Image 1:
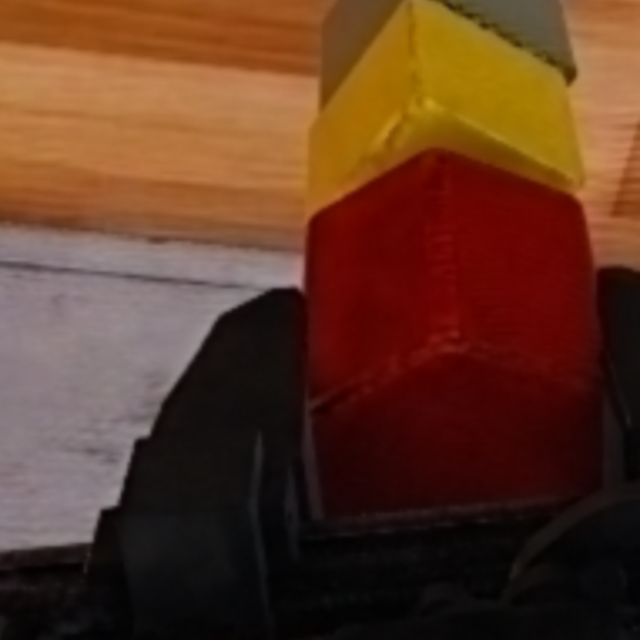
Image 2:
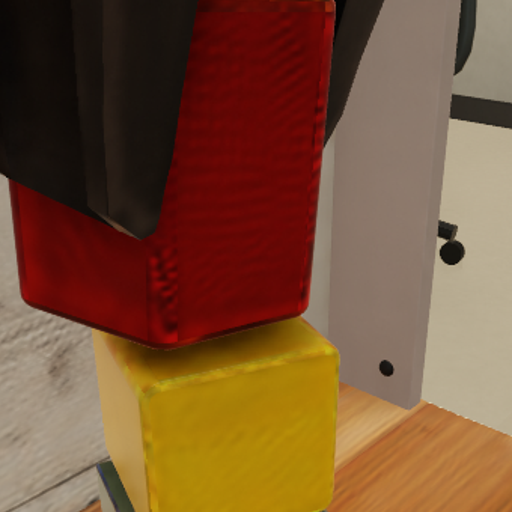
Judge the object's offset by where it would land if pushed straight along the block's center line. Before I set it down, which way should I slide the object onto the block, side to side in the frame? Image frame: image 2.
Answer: Right
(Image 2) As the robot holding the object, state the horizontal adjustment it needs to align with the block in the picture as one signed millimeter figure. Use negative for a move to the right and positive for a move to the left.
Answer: -5 mm
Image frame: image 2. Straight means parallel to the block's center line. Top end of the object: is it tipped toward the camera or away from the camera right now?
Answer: toward
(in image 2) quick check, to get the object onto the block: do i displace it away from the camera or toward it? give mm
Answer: toward the camera, 3 mm
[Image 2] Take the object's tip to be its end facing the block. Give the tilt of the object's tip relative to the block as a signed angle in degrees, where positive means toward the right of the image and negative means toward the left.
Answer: -3°
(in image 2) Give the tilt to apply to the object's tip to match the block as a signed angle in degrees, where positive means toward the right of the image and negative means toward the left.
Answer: +3°
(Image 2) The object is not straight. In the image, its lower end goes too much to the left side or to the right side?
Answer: left
